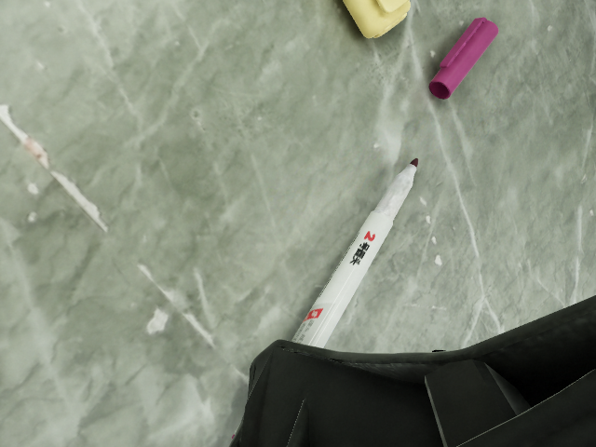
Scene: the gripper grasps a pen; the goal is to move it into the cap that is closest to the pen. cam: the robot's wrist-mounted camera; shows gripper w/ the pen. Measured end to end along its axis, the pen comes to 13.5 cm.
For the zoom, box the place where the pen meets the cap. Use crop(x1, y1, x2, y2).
crop(290, 10, 500, 220)
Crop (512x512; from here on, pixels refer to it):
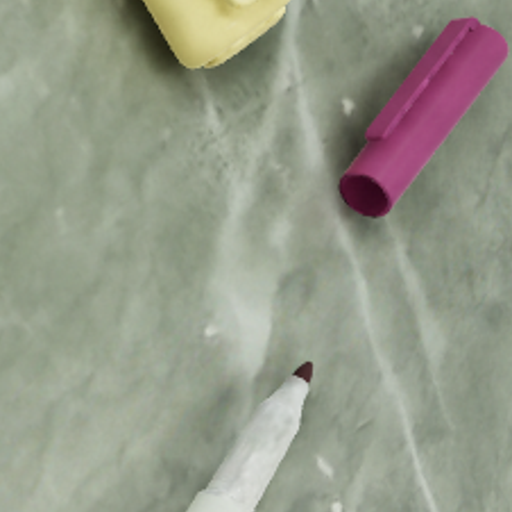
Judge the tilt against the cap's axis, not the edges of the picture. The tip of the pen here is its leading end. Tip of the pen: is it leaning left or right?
Left.
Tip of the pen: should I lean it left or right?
Right.
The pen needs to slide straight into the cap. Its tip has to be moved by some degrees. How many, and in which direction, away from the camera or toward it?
13 degrees, toward the camera.
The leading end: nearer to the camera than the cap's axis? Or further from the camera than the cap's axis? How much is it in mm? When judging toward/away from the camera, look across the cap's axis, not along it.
1 mm further
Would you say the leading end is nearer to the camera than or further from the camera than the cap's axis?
Further
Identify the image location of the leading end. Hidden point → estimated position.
(310, 362)
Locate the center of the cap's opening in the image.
(364, 195)
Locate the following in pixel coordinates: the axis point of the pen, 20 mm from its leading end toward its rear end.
(262, 443)
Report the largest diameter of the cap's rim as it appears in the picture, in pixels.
51
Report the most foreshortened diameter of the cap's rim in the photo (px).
33
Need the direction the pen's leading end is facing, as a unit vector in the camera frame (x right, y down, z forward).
[0.52, -0.75, 0.41]
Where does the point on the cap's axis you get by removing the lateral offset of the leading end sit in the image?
(265, 327)
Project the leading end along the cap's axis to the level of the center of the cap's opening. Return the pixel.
(408, 230)
